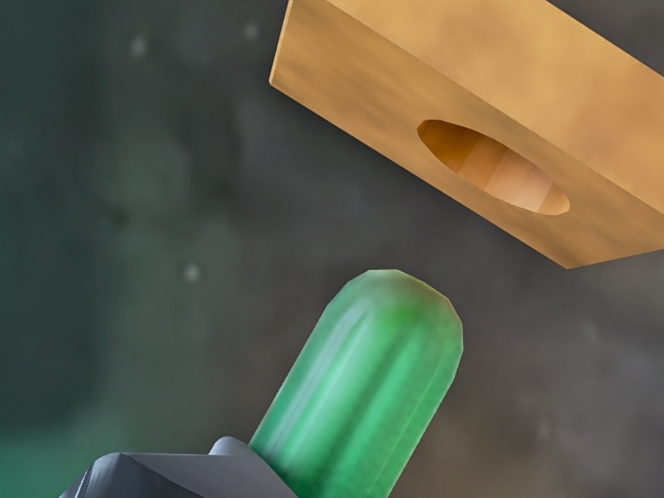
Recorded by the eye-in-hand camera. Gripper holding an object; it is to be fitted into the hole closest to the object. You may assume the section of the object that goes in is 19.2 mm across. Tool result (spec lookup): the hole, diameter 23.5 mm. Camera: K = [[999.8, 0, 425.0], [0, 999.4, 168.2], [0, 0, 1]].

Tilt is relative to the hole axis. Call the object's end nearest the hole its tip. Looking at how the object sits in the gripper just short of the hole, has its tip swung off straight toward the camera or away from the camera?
Its tip has swung 13° toward the camera.

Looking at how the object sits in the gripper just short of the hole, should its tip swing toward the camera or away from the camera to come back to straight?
Its tip should swing 13° away from the camera.

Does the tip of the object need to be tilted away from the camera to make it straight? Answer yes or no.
yes
